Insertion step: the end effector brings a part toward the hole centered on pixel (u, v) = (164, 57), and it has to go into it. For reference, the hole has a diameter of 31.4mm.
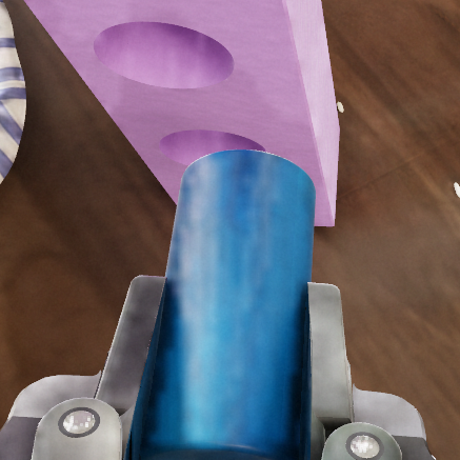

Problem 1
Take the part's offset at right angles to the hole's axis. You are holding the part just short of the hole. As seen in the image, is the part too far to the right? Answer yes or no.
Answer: Yes
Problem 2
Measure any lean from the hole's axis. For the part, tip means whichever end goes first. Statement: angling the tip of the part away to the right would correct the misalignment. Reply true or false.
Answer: false
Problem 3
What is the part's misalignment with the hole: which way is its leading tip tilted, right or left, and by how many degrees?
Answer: Right, 1.6 degrees
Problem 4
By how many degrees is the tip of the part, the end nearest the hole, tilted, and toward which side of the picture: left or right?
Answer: 1.6° to the right
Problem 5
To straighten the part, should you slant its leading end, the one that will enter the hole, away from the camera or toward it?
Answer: toward
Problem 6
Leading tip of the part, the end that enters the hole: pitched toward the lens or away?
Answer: Away
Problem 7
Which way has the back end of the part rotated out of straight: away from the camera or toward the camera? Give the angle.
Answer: Toward the camera, 13.7°
